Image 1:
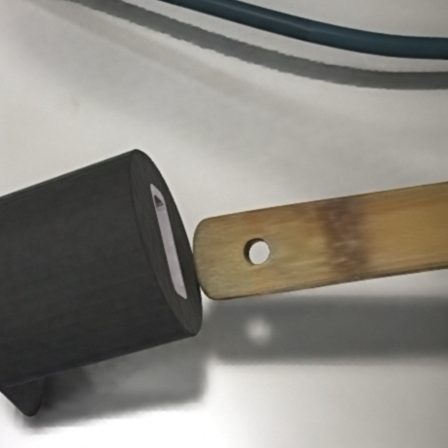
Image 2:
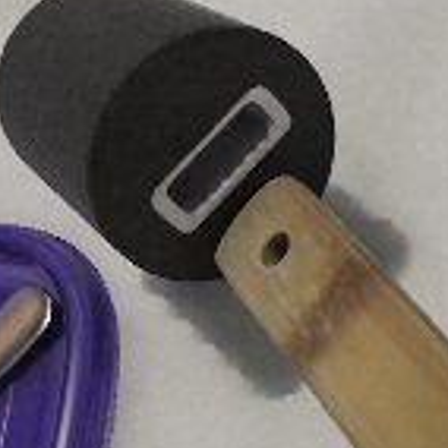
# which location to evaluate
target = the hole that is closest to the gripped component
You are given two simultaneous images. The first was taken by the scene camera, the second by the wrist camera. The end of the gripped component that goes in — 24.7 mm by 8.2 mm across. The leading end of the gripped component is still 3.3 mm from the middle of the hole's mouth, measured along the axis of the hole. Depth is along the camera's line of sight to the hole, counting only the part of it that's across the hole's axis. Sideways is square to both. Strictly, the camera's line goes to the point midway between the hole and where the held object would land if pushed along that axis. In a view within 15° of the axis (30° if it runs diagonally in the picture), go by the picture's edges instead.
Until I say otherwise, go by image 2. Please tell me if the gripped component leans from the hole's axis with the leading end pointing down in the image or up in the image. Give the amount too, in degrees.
Up, 9°
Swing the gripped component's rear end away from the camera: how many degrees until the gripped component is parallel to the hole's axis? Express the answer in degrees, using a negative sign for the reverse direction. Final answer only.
1
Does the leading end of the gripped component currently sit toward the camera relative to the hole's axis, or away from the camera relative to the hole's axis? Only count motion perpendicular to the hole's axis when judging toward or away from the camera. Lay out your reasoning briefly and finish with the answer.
Image 2: leading end at [252, 215], hole at [223, 159]
Image 1: leading end at [195, 262], hole at [168, 240]
Let g be the gap along the axis, d the offset away from image 2's camera, and s the offset downward in image 2
s ≈ 6.5 mm
In image 2 it looks 11.7 mm out along the axis: 0.53 g + 0.85 d - 0.03 s = 11.7
In image 1 it looks 5.6 mm out along the axis: 0.98 g + 0.22 d - 0.04 s = 5.6
Solving: g = 3.3 mm, d = 11.9 mm
Final answer: Away
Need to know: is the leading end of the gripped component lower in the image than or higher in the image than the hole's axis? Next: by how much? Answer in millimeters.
Lower, 6.5 mm
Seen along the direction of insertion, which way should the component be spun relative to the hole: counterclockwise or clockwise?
It should be spun clockwise.
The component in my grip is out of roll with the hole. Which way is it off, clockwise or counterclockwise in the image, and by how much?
Counterclockwise, by 10°.
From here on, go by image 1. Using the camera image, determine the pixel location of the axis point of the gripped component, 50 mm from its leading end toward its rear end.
[368, 237]
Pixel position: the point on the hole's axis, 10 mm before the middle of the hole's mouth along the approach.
[201, 230]
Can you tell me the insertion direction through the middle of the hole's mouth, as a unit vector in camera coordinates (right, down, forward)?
[-0.90, 0.30, 0.31]
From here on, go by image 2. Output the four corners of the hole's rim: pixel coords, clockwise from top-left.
[252, 96], [281, 129], [194, 222], [161, 192]
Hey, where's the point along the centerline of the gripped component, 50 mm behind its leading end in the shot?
[359, 341]
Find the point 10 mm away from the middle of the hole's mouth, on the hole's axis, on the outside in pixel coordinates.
[246, 173]
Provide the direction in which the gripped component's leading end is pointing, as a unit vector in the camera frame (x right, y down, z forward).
[-0.55, -0.45, 0.71]
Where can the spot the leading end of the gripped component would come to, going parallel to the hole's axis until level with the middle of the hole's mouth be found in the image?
[245, 210]
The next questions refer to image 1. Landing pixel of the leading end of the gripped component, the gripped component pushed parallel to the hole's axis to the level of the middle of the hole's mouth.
[184, 265]
